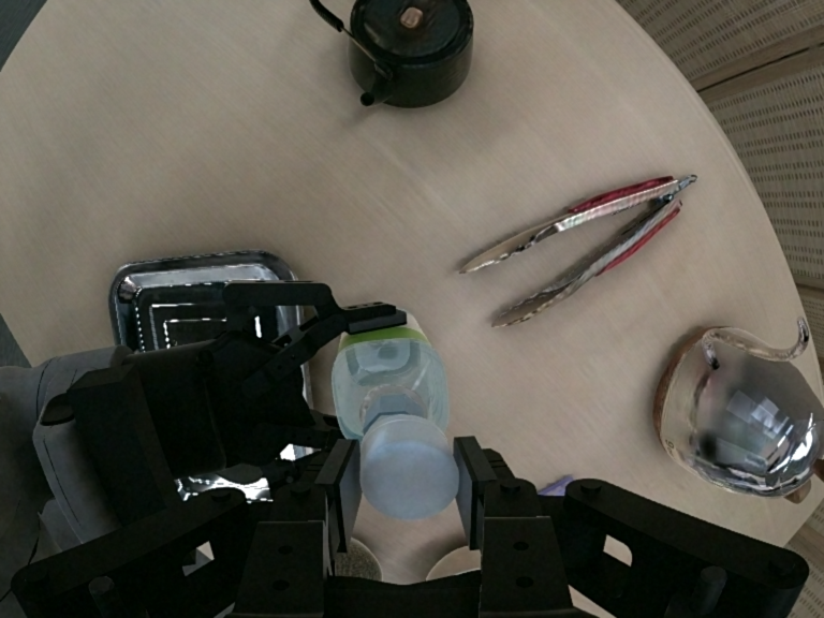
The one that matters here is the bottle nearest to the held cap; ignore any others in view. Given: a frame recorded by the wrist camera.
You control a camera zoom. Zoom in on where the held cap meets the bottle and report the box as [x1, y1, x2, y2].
[300, 360, 470, 530]
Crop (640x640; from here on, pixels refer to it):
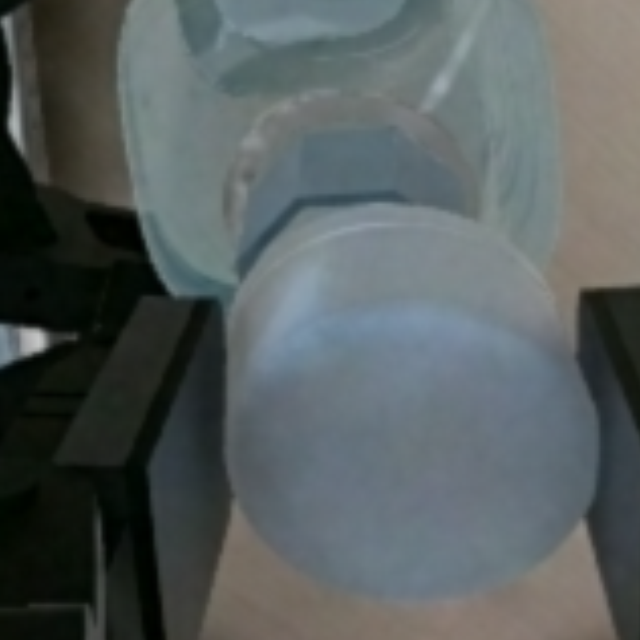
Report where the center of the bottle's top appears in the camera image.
(355, 295)
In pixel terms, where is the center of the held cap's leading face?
(394, 352)
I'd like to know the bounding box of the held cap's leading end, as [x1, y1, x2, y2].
[225, 203, 563, 486]
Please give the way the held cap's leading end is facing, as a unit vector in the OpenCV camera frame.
[-0.01, -0.16, 0.99]
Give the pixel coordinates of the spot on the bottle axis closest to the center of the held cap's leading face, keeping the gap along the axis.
(351, 412)
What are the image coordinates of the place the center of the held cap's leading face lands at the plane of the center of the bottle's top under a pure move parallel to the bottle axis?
(393, 240)
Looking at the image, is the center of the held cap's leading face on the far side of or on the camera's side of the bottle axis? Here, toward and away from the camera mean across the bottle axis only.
Camera's side
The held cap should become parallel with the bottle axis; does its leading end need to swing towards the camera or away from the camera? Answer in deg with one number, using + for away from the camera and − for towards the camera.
-2
